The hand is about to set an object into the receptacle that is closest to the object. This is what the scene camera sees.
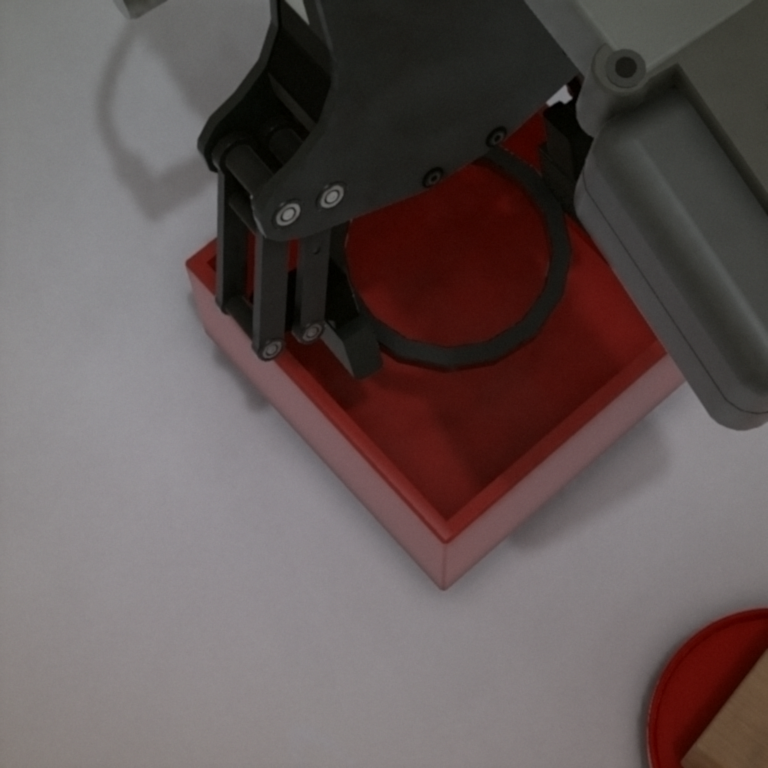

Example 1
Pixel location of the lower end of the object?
[446, 255]
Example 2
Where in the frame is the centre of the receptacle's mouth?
[459, 275]
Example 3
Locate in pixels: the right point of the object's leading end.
[569, 261]
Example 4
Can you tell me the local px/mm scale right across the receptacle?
4.3
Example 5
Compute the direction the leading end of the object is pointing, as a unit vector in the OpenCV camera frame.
[-0.03, 0.28, 0.96]
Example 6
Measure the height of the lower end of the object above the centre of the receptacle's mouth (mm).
4.1 mm
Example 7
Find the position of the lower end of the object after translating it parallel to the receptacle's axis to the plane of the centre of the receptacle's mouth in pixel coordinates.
[446, 262]
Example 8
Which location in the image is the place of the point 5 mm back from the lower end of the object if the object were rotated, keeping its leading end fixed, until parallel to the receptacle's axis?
[447, 246]
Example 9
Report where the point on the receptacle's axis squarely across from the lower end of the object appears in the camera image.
[460, 268]
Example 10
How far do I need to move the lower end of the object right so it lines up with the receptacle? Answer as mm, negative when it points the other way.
3.2
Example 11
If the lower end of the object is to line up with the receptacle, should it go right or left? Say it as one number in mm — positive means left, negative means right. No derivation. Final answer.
-3.2
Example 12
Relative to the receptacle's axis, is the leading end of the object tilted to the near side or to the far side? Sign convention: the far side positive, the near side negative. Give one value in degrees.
3
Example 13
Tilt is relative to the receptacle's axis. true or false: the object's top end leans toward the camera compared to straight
true
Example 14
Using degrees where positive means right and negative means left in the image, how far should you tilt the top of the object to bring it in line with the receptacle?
-3°
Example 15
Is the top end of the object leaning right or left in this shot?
Right.
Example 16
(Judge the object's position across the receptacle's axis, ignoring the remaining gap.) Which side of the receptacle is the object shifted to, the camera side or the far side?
The far side, 3.1 mm.
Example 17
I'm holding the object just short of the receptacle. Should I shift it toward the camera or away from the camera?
I should shift it toward the camera.
